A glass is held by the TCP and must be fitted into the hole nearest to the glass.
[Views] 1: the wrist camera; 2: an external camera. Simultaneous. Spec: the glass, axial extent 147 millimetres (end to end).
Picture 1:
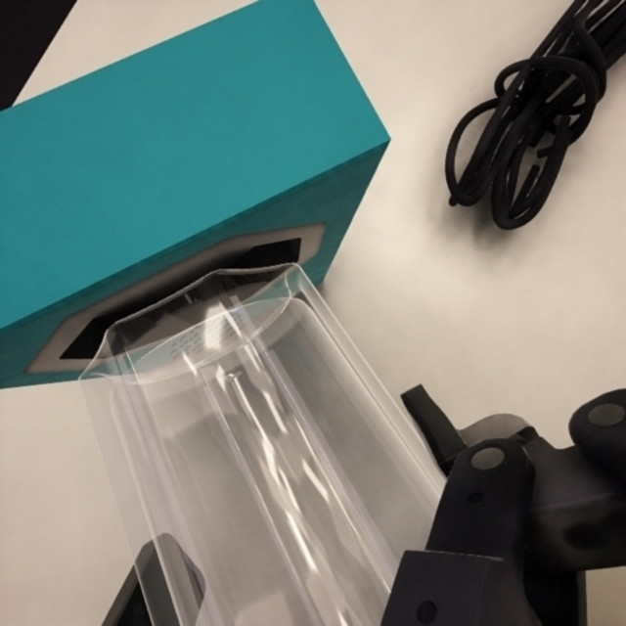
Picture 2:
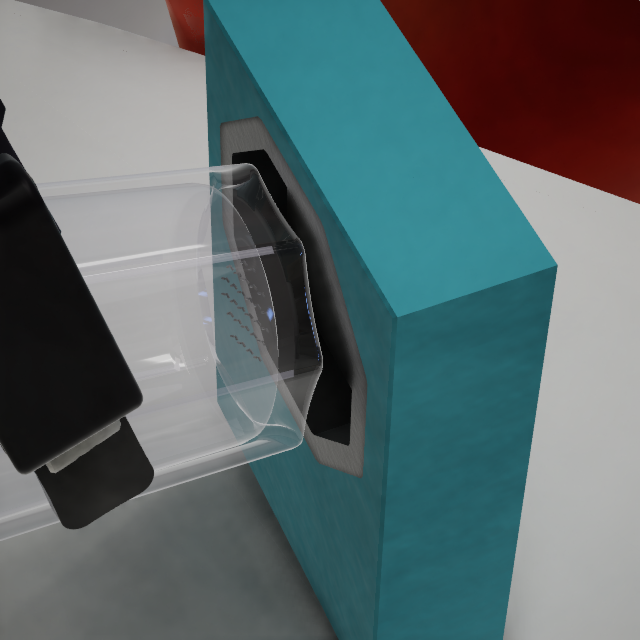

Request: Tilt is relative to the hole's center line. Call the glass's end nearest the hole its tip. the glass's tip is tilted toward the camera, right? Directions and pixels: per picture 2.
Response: no
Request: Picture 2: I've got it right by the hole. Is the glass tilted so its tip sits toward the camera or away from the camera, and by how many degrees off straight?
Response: Tip away from the camera, 9°
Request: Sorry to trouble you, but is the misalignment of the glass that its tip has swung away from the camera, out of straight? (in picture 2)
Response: Yes
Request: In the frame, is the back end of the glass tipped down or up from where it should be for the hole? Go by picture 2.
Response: up
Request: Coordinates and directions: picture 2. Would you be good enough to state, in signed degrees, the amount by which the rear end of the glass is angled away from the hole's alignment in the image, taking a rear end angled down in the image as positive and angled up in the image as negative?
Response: -6°
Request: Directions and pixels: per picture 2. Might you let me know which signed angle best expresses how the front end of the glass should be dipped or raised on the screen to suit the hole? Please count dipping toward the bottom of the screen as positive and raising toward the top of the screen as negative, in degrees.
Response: -6°
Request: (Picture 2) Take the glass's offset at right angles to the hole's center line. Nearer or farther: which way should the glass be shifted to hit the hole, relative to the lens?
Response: Nearer
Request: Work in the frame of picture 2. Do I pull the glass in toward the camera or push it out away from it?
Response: Pull it in toward the camera, 2 mm.
